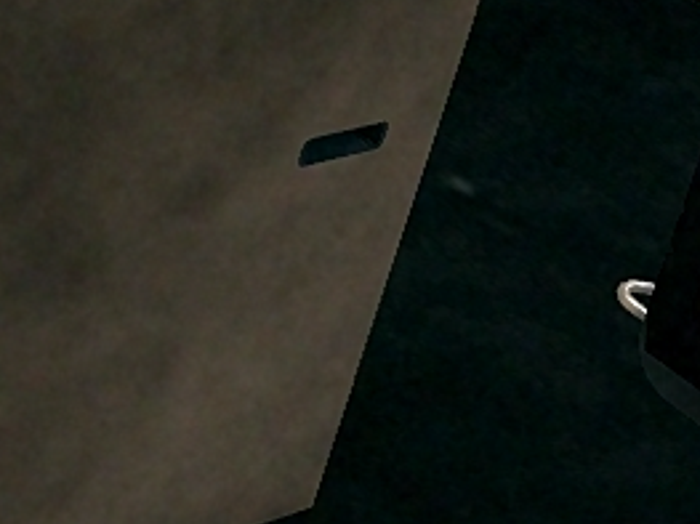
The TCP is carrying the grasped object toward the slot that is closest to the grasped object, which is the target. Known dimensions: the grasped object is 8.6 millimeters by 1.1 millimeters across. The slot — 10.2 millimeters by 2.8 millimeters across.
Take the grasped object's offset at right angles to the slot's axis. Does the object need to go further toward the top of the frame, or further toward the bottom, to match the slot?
Further toward the bottom
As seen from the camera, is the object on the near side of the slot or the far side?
far
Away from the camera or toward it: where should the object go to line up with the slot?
Toward it
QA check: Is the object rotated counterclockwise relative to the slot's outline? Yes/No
No
